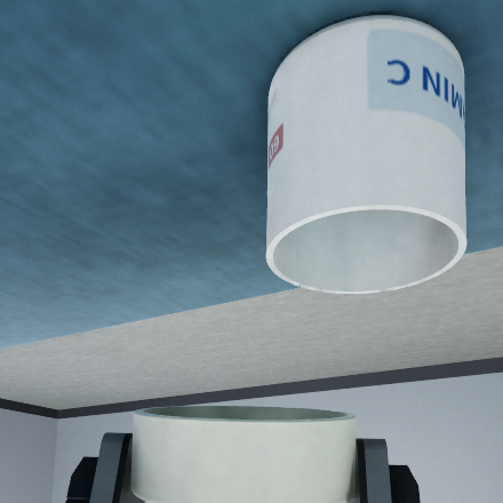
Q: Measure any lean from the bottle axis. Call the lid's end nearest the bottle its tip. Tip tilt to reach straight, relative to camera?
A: 14° away from the camera.

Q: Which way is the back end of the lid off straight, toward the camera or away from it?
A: Away from the camera, by 14°.

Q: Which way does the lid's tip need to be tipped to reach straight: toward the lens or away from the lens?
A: Away from the lens, by 14°.

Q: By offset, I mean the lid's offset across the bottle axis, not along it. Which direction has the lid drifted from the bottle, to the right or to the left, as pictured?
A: It has drifted to the left.

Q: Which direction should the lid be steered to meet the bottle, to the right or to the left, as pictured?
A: It should be steered to the right.
